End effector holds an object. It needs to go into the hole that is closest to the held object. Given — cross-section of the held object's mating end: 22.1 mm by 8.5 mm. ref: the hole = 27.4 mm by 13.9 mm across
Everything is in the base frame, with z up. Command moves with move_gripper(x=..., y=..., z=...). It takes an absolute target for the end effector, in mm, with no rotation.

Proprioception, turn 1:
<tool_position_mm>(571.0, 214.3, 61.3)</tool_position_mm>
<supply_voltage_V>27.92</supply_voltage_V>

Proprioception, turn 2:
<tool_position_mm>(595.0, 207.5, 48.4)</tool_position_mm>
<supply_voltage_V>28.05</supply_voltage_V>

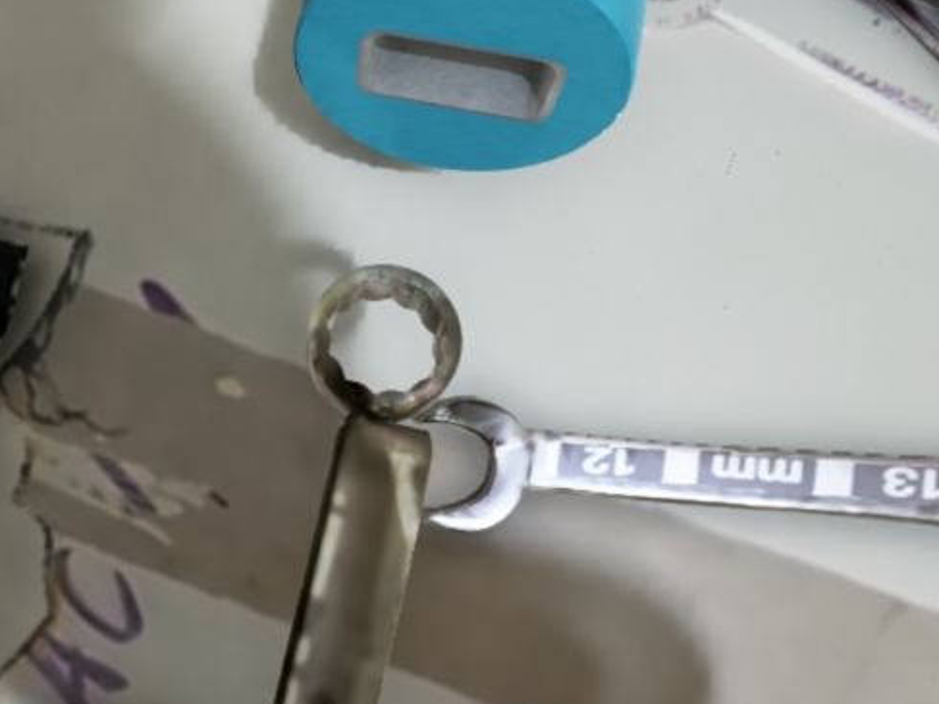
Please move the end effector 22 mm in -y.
move_gripper(x=595.0, y=185.5, z=48.4)
